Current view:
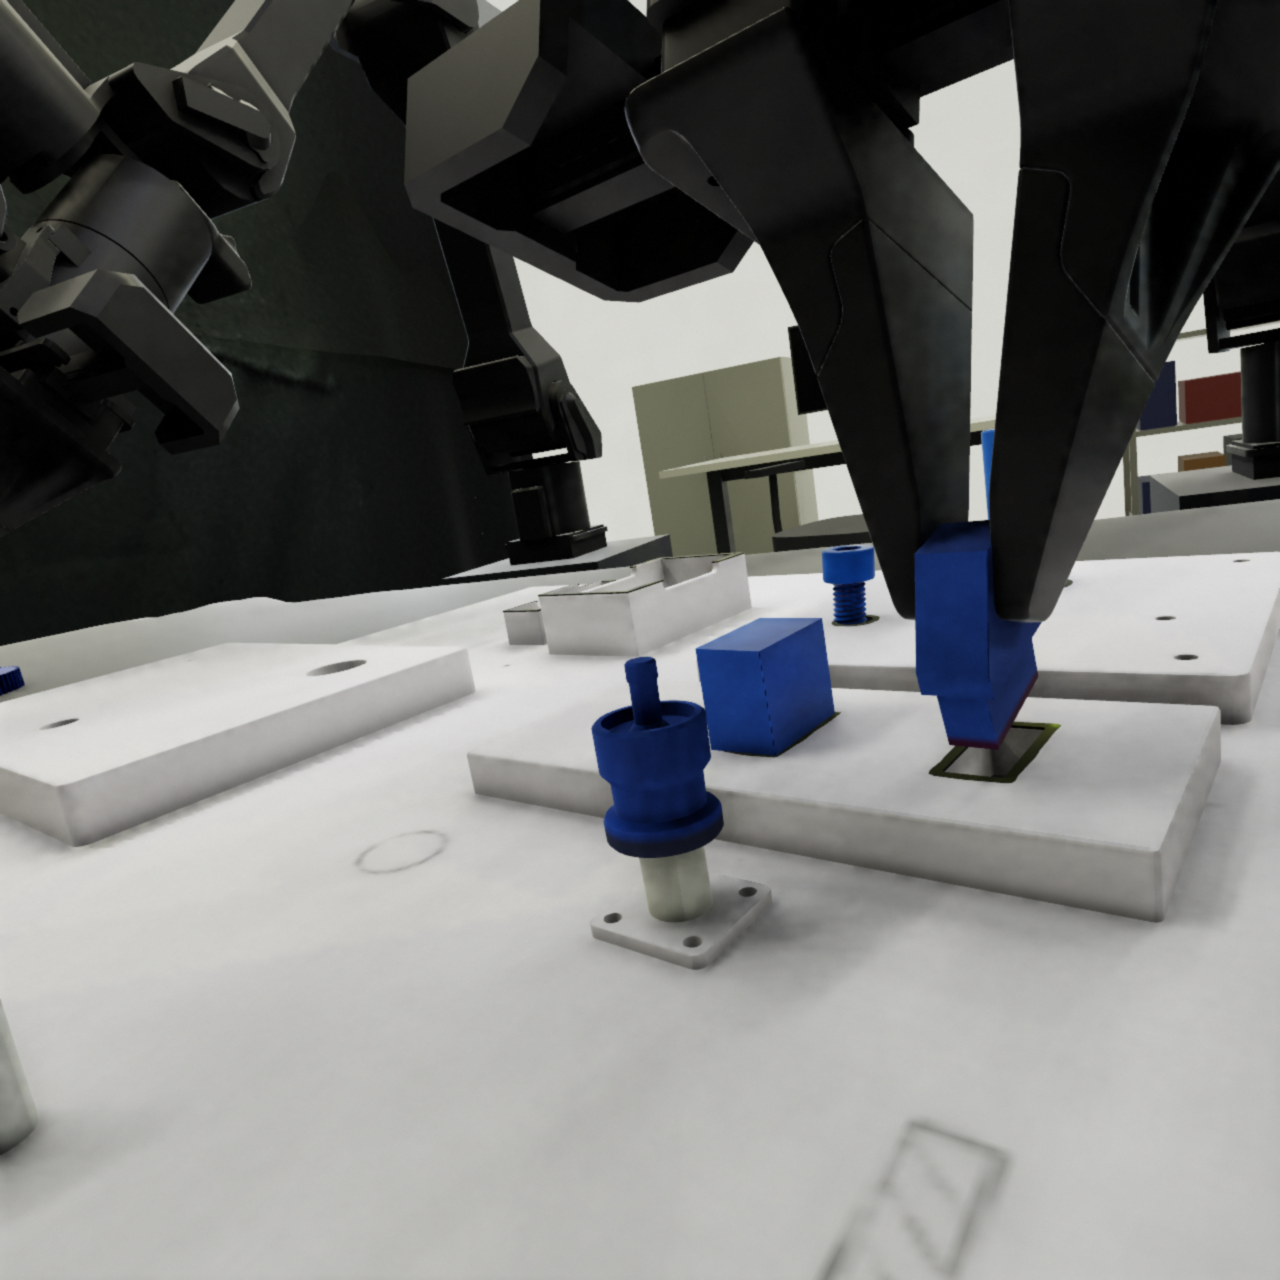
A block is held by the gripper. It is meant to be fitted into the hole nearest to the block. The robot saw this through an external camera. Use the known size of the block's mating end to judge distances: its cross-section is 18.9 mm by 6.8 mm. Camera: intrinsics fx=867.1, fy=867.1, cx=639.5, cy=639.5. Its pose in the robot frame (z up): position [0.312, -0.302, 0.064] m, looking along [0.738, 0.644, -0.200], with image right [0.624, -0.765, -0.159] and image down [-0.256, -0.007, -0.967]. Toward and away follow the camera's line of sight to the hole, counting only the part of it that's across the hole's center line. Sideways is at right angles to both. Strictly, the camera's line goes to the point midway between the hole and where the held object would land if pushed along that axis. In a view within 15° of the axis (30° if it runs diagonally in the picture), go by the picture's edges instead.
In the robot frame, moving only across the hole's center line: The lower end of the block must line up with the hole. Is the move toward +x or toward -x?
+x
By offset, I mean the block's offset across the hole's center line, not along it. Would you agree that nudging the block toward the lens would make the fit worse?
Yes
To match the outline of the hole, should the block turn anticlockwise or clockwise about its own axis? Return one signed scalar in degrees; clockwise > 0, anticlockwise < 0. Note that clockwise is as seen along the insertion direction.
-1
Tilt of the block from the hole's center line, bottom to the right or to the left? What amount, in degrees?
Right, 5°
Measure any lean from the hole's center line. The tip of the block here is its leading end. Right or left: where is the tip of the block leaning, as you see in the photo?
right
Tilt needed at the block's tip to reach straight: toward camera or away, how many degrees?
Toward, 14°
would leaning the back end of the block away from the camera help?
yes
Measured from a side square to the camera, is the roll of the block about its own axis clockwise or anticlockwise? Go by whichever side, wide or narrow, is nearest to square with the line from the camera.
Clockwise
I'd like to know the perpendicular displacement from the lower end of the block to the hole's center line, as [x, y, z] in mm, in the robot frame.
[4.1, 1.7, 0.0]
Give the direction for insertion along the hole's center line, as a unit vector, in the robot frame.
[0.00, 0.00, -1.00]
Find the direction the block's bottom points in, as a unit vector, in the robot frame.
[0.25, -0.01, -0.97]
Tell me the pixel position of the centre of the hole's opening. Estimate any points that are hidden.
(995, 748)
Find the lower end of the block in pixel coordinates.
(994, 710)
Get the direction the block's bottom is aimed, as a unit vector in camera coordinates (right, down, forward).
[0.32, 0.87, 0.38]
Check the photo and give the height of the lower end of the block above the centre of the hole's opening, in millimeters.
7 mm
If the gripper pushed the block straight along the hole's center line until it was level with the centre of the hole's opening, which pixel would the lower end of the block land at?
(998, 760)
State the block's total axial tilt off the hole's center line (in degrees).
15°
